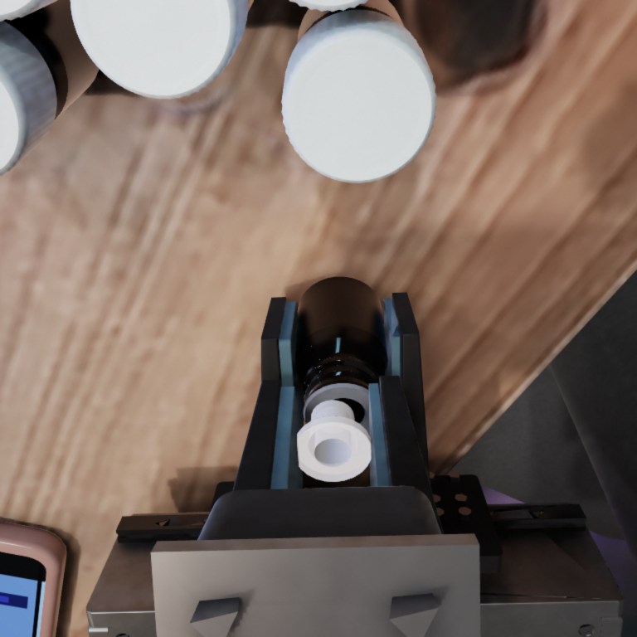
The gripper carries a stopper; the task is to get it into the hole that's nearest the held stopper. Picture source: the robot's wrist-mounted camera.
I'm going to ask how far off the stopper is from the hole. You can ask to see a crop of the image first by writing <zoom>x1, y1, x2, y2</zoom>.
<zoom>260, 330, 420, 490</zoom>
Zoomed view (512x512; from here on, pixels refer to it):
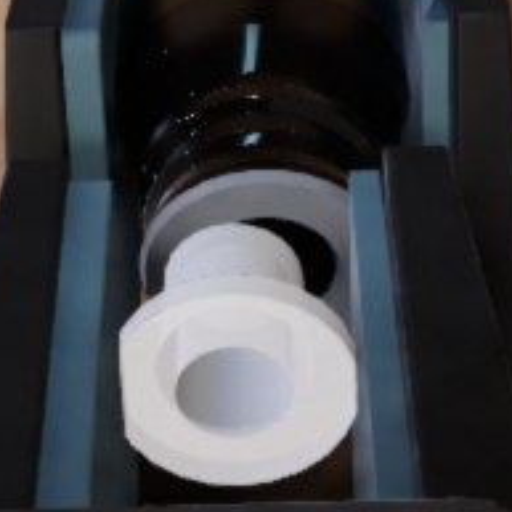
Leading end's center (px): [233, 277]
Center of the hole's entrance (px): [265, 274]
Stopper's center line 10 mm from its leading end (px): [234, 370]
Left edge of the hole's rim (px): [193, 275]
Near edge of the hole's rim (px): [264, 219]
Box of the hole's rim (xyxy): [193, 221, 337, 325]
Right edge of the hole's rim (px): [338, 273]
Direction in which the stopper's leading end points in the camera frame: [0.01, -0.50, 0.86]
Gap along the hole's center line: 5.3 mm
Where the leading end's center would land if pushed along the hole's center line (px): [233, 228]

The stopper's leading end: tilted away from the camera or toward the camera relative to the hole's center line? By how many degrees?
Away, 5 degrees

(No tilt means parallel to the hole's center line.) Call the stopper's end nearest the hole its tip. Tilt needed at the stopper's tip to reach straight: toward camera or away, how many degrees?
Toward, 5°

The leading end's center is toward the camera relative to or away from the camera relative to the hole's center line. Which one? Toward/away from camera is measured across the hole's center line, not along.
Toward

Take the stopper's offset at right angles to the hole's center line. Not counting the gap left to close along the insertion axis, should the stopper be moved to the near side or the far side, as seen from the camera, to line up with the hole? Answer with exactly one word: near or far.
far
